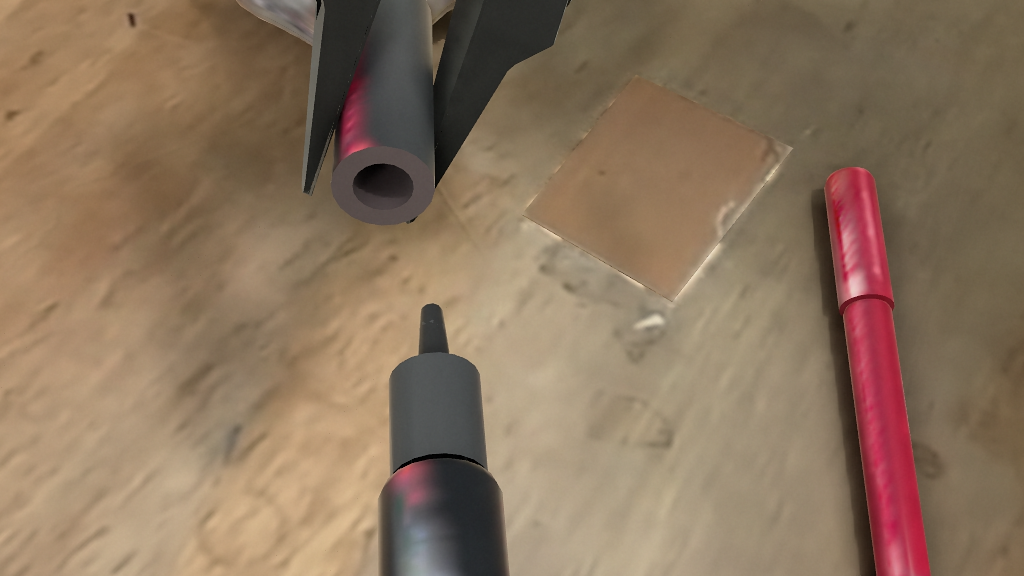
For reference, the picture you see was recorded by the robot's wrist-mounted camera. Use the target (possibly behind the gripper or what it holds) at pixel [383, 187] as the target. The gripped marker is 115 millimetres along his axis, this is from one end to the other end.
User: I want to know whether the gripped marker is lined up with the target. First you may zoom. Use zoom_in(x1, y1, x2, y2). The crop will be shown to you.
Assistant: zoom_in(150, 56, 670, 576)
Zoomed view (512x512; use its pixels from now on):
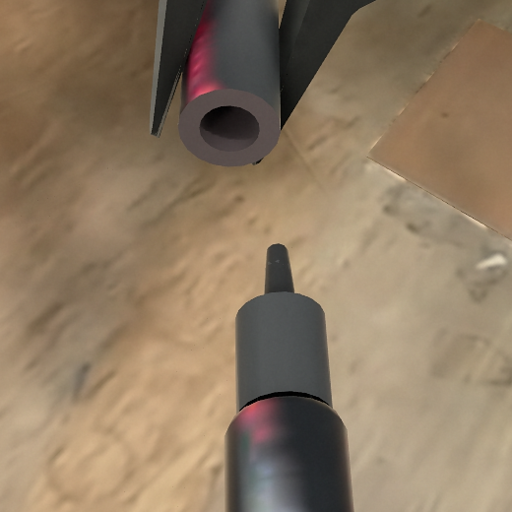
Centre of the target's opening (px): (229, 129)
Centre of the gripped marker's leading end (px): (277, 249)
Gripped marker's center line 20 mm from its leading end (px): (282, 368)
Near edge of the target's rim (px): (229, 105)
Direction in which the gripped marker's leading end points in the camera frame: [-0.08, -0.73, 0.68]
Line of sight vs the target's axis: 40.4°
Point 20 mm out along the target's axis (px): (226, 223)
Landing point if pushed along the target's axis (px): (275, 137)
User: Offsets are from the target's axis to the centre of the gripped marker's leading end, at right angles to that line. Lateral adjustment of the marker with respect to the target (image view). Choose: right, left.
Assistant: Left
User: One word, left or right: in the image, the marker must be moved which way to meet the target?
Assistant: left
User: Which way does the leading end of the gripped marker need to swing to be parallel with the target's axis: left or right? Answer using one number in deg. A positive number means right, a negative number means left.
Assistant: 1.5
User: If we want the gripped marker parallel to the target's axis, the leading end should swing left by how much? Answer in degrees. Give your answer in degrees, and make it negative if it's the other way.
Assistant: -1.5
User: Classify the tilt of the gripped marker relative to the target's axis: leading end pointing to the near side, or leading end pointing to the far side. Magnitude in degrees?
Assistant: 1.4° to the near side
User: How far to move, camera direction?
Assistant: 1.5 mm toward the camera.
